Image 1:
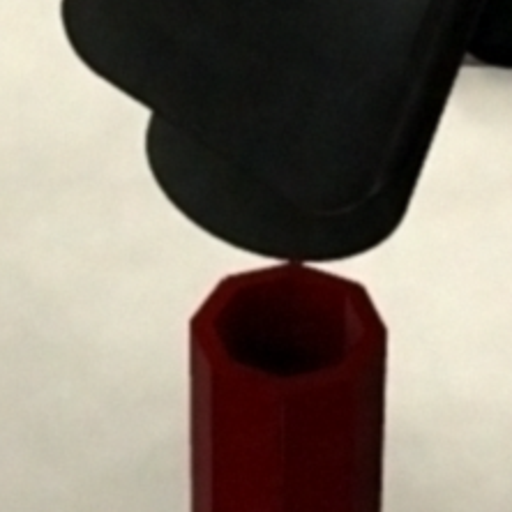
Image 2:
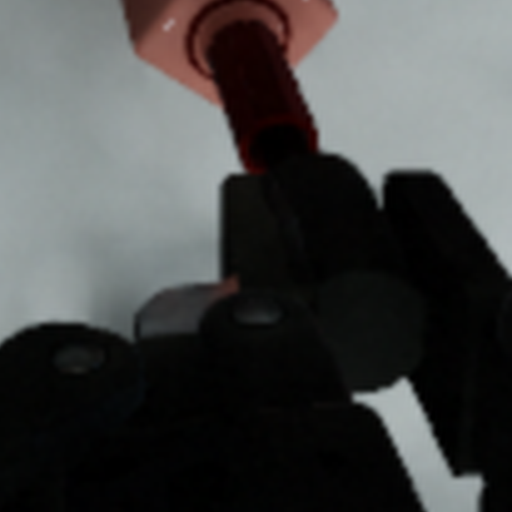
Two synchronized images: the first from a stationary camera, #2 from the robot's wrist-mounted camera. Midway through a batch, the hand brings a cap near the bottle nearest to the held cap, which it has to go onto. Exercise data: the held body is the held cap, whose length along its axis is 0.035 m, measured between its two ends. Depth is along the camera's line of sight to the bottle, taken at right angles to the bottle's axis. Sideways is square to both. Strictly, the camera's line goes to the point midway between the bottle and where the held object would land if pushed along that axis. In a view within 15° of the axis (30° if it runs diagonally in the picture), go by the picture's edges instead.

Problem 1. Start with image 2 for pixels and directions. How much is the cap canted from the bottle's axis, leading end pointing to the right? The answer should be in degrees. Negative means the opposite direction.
0.4
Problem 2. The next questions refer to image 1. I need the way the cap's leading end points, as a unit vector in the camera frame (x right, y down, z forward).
[-0.26, 0.71, 0.66]
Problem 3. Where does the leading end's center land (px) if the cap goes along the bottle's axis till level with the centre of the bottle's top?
x=275, y=340
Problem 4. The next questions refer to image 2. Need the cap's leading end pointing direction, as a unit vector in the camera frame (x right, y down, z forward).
[-0.02, -0.33, 0.95]
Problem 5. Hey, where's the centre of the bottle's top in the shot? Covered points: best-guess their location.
x=279, y=148
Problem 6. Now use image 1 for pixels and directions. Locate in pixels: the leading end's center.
x=277, y=168
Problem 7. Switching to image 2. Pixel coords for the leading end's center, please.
x=312, y=206
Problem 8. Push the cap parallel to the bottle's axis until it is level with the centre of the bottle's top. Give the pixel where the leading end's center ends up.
x=289, y=147
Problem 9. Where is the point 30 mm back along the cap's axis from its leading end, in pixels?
x=353, y=313
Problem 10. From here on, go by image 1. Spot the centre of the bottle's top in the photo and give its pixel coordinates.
x=288, y=326
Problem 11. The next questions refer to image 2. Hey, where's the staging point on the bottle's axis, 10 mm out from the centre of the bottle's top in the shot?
x=294, y=189
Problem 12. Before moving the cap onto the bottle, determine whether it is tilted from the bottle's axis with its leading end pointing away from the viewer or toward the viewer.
Away
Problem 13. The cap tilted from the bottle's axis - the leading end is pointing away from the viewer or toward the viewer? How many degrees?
Away, 13.9°
